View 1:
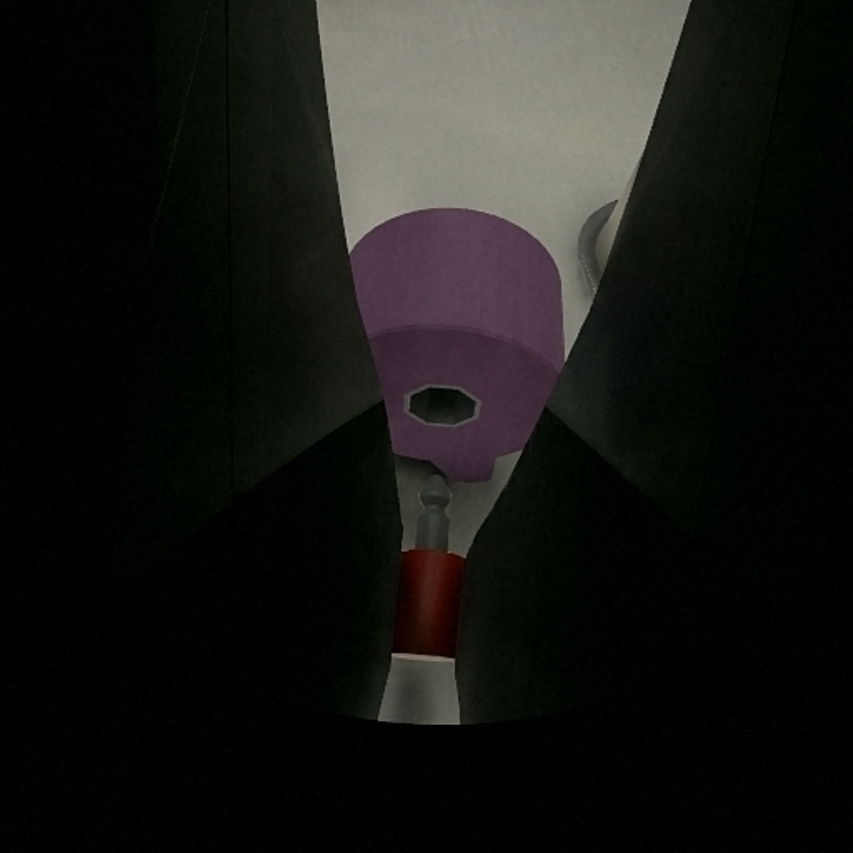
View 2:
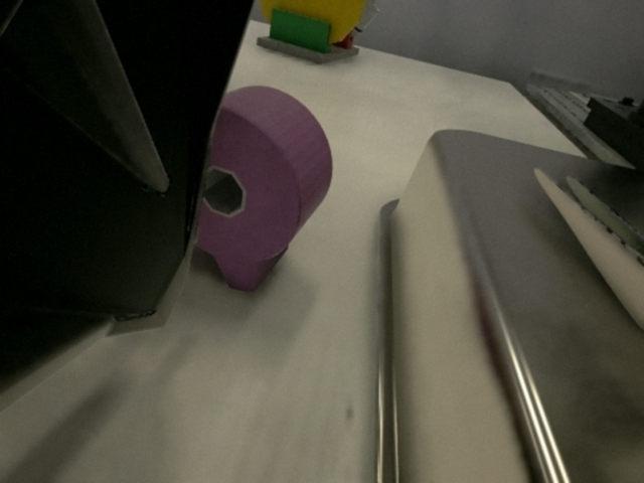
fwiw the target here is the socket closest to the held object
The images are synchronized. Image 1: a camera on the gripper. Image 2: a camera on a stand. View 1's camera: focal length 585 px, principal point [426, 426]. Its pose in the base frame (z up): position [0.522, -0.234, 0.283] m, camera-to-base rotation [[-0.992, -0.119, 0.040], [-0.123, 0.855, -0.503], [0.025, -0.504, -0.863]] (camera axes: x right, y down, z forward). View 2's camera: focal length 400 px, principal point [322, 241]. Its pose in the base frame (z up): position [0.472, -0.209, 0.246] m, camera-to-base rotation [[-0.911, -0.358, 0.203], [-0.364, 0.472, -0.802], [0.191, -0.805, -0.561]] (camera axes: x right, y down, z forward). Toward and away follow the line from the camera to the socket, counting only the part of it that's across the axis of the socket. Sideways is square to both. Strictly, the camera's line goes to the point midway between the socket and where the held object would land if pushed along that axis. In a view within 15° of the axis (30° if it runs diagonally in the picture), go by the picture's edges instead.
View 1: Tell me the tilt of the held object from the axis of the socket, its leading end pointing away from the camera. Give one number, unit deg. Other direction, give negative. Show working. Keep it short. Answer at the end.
Leading end at [436, 476]
30 mm back along its center line: [423, 648]
If it were straight, that would be at [423, 646]
The difference has a component of 3.0 px away from the camera
At about 1.11 px/mm, that's 3.0 / 1.11 = 2.7 mm
Its tail end leans asin(2.7 / 30) = 5° that way, so its leading end points toward the camera
Answer: -5
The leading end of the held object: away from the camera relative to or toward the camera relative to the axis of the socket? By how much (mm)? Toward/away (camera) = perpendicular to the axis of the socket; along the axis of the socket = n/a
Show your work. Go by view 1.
View 1: leading end at [436, 476], socket at [441, 406]
View 2: leading end at [195, 226], socket at [221, 192]
Let g be the gap along the axis, d the offset away from view 1's camera, and s the offset to the right in view 1
s ≈ 0.0 mm
In view 1 it looks 12.8 mm out along the axis: 0.85 g + 0.53 d = 12.8
In view 2 it looks 2.8 mm across the axis (down is positive): 0.66 d + 0.75 s = 2.8
Solving: g = 12.4 mm, d = 4.2 mm
Answer: away, 4.2 mm
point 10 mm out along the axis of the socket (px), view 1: [438, 453]
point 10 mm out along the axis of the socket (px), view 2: [201, 207]
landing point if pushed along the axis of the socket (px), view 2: [221, 205]
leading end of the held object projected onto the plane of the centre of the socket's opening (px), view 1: [441, 418]
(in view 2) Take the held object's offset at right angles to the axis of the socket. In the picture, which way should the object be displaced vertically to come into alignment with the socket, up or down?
Up
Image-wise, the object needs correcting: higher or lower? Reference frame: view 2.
Higher
